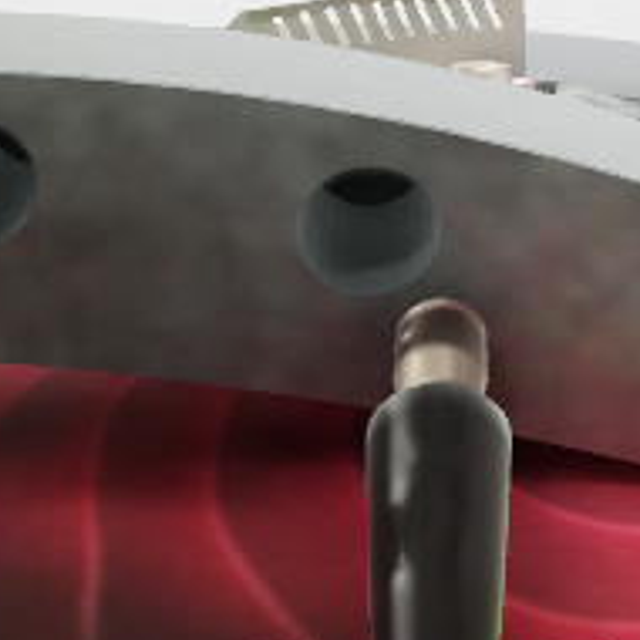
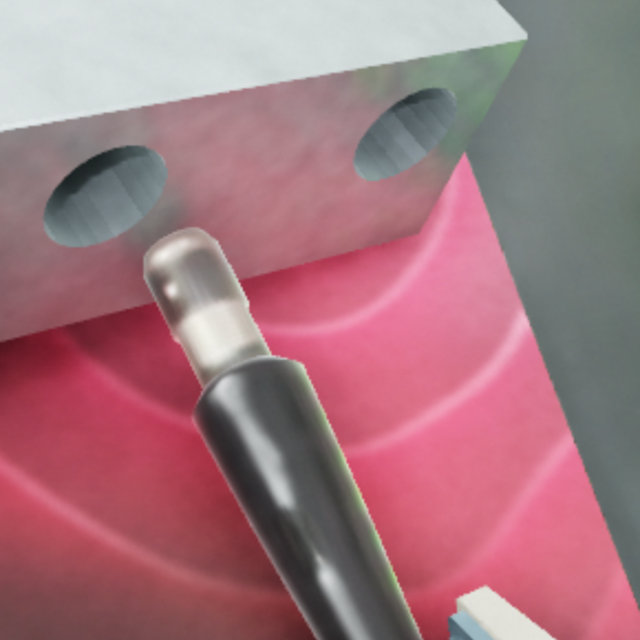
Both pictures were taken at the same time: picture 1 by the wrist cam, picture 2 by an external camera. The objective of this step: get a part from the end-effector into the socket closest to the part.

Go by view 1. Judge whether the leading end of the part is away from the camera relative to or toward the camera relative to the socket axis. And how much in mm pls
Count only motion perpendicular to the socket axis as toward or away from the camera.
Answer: 13.0 mm away
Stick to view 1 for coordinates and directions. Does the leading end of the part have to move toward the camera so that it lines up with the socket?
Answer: Yes
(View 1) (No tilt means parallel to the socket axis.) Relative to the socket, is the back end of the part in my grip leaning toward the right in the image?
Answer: No
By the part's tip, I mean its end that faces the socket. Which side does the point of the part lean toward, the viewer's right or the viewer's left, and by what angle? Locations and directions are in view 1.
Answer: The viewer's right, 5°
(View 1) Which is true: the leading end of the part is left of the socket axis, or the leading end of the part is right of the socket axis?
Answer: Right
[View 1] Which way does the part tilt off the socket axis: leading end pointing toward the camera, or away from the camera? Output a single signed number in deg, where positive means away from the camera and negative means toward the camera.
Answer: -8
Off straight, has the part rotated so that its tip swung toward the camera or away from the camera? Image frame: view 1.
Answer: Toward the camera
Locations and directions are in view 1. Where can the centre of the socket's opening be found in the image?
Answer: [368, 232]
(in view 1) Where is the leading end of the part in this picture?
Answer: [441, 327]
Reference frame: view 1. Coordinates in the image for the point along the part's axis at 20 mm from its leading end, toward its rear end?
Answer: [437, 420]
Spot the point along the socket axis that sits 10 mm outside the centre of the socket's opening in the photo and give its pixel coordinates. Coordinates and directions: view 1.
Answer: [368, 260]
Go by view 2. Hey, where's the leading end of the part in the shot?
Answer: [174, 247]
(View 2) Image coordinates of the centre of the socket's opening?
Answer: [105, 197]
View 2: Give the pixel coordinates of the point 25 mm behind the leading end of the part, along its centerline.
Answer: [251, 403]
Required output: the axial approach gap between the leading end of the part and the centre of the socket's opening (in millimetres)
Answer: 2.7
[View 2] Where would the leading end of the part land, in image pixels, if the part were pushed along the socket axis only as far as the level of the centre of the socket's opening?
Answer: [165, 233]
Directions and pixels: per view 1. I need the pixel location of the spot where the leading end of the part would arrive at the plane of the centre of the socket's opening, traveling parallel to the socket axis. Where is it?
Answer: [440, 318]
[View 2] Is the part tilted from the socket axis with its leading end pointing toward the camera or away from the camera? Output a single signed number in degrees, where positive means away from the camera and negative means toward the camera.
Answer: -6
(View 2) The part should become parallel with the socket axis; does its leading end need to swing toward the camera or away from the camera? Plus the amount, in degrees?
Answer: 6 degrees away
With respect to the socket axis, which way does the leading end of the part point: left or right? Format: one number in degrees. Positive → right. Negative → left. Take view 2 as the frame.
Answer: 7
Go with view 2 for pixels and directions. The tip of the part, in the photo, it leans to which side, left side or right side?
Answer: right
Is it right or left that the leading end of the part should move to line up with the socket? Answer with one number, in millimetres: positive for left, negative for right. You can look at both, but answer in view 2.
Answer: 4.0
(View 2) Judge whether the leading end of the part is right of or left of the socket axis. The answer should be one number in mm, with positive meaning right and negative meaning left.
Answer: 4.0
